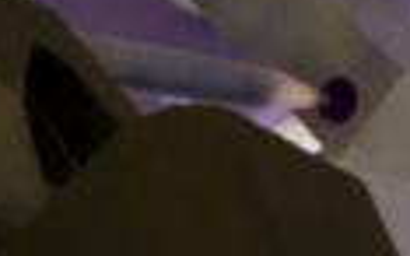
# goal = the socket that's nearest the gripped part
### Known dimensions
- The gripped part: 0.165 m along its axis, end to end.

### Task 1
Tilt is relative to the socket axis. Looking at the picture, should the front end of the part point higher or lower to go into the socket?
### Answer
lower
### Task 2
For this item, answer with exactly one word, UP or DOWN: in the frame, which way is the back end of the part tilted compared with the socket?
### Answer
DOWN
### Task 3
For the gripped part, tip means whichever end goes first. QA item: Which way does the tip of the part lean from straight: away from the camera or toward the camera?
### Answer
The tip leans 7° away from the camera.
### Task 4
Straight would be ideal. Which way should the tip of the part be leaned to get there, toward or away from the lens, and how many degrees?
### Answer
Toward the lens, 7°
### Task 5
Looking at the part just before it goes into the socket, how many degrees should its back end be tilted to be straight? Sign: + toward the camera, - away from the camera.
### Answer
-7°
